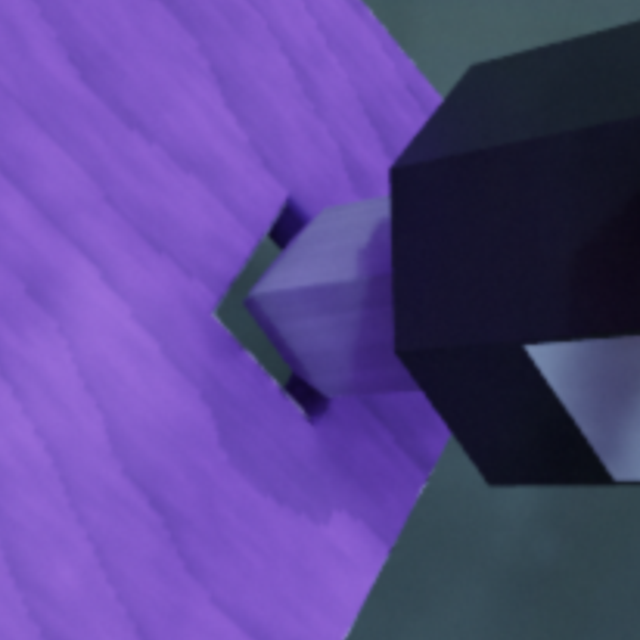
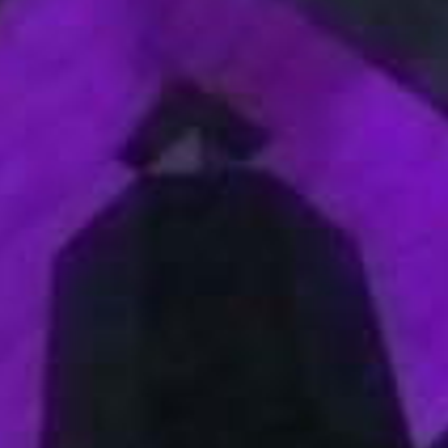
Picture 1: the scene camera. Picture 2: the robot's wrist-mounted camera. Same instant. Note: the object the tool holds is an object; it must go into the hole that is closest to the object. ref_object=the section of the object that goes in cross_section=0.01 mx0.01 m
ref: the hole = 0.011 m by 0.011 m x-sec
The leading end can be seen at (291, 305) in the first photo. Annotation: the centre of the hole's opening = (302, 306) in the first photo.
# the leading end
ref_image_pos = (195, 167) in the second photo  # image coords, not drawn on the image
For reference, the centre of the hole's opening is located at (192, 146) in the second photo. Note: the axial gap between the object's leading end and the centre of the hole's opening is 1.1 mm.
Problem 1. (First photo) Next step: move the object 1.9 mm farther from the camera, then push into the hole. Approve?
Not yet. Roll the object 6° counterclockwise, as seen from its back end. Then make that move, and slide it straight in.
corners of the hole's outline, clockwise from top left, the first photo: (291, 198), (381, 300), (312, 417), (215, 312)
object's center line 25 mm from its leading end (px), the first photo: (545, 272)
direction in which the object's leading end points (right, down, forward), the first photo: [-0.66, 0.22, 0.72]
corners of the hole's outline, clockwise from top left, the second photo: (182, 74), (273, 135), (203, 214), (112, 156)
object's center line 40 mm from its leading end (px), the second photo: (218, 415)
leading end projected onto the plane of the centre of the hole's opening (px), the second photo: (194, 162)
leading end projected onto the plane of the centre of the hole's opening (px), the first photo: (282, 307)
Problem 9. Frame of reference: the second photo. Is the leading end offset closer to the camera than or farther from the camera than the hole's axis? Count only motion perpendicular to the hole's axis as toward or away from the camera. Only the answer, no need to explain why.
farther
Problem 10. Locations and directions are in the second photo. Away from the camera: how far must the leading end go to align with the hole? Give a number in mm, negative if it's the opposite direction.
-1.9
